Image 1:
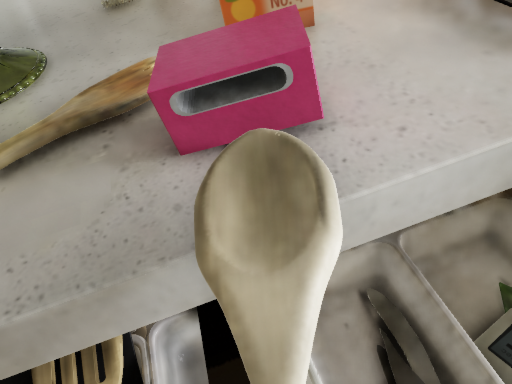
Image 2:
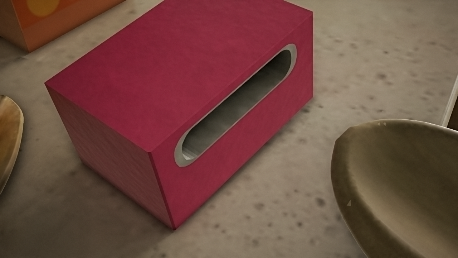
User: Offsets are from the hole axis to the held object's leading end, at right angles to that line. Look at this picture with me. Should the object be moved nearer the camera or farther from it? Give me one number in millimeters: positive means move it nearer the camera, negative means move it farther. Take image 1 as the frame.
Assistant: +2 mm
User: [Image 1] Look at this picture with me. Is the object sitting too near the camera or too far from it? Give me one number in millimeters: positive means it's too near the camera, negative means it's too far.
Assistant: -2 mm
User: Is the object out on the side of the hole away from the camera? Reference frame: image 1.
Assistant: Yes
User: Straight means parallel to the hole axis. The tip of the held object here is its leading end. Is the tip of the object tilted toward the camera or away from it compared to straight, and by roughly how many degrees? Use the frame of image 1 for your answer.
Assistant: Toward the camera, 11°
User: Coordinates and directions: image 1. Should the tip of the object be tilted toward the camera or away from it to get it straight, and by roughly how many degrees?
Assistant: Away from the camera, 11°
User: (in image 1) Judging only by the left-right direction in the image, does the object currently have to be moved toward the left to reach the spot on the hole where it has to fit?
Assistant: Yes
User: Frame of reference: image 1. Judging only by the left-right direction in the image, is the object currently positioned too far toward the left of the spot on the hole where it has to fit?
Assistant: No
